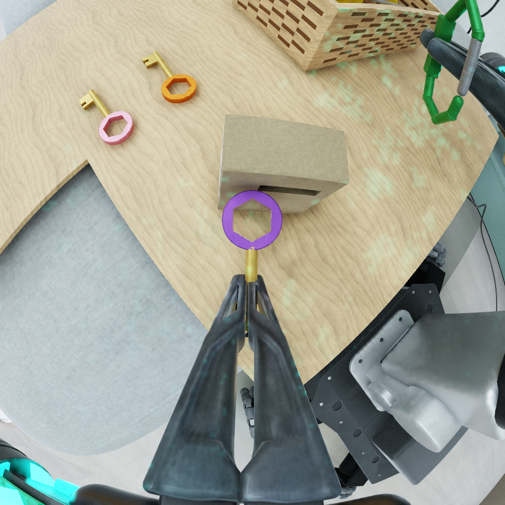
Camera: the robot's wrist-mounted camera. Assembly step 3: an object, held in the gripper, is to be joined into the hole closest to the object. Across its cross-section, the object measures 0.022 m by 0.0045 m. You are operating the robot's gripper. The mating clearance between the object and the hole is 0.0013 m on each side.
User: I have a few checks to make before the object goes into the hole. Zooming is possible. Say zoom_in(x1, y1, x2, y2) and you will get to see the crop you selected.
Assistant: zoom_in(120, 100, 390, 370)
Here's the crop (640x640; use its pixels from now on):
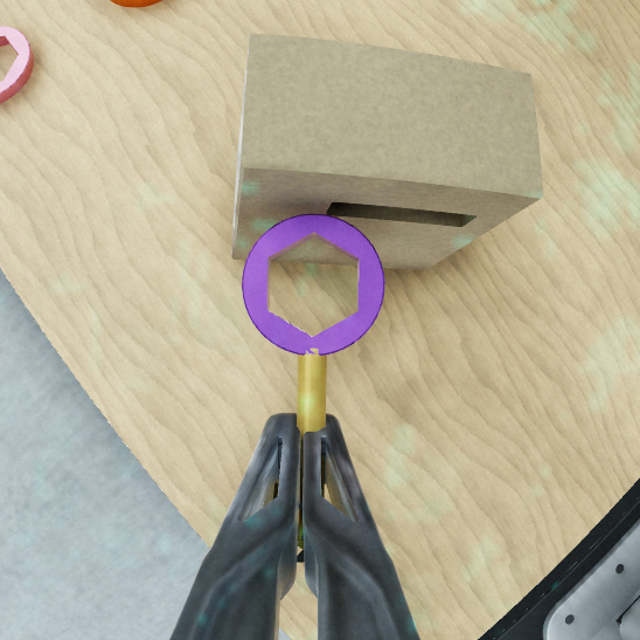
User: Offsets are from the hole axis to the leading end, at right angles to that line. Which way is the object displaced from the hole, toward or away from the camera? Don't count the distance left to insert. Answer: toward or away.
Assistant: toward
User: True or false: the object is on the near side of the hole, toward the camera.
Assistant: True
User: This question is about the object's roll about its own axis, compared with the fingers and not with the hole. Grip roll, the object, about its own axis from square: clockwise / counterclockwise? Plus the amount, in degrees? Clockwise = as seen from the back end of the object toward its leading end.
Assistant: counterclockwise, 0.9°
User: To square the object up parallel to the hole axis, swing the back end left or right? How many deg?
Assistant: right, 0.5°
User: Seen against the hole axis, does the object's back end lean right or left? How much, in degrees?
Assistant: left, 0.5°
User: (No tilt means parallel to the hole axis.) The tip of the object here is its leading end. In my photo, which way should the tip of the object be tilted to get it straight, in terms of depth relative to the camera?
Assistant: Away from the camera
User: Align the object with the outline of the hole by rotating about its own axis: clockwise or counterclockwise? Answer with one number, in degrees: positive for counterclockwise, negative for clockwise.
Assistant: -9.9
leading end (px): [314, 216]
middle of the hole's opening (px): [401, 214]
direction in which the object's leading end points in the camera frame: [0.02, -1.00, -0.05]
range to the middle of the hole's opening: 10.1 cm
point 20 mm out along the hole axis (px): [401, 334]
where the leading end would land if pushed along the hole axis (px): [315, 204]
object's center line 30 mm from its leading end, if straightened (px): [310, 408]
